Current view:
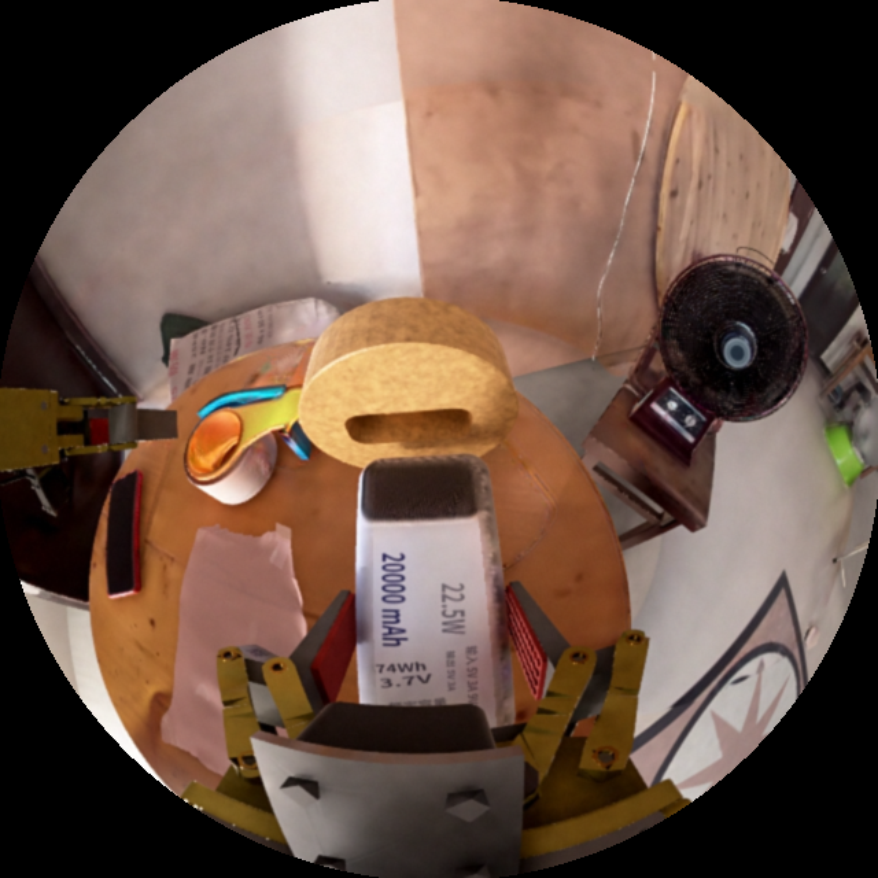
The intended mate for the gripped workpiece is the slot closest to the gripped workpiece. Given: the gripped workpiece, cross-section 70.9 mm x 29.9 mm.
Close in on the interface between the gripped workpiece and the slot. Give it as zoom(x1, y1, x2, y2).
zoom(180, 370, 580, 770)
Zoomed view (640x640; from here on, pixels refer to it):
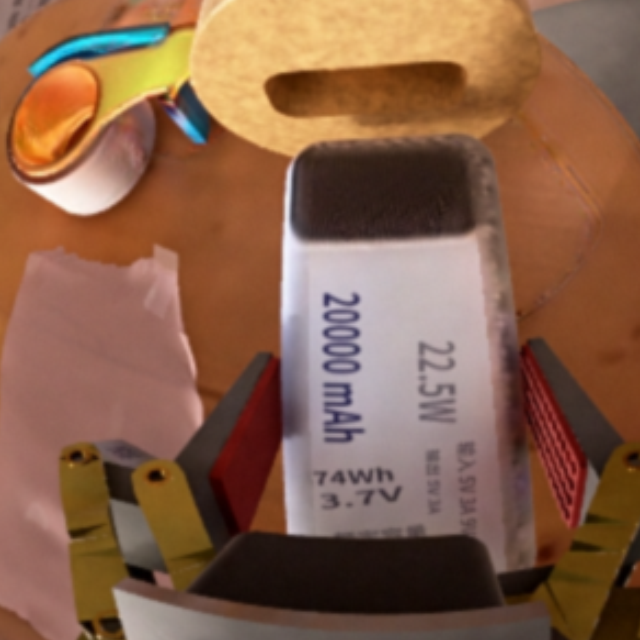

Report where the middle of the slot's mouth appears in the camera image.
[366, 91]

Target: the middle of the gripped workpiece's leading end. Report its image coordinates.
[390, 148]

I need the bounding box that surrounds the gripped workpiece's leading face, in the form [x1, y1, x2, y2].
[309, 128, 471, 164]

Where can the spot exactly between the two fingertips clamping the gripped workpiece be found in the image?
[401, 373]

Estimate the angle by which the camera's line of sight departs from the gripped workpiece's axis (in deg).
63°

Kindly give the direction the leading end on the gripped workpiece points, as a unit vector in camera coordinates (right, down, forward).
[-0.06, -0.85, 0.52]

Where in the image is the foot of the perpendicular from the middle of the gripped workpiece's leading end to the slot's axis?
[367, 135]

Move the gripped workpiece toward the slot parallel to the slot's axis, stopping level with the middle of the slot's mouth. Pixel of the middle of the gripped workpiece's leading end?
[388, 105]

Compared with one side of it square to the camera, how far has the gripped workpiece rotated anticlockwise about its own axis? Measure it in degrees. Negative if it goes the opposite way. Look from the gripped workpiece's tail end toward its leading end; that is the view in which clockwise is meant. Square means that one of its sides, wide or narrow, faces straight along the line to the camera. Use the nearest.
2

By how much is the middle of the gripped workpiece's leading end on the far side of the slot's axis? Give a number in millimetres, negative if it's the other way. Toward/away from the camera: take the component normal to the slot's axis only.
10.2

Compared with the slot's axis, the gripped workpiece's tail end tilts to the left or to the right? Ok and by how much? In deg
Left, 1°

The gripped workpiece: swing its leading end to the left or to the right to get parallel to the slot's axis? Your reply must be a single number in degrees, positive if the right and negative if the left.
-1

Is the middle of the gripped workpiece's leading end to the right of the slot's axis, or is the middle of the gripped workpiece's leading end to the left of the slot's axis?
Right

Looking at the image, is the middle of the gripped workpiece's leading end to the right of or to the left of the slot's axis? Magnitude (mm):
Right, 7.9 mm
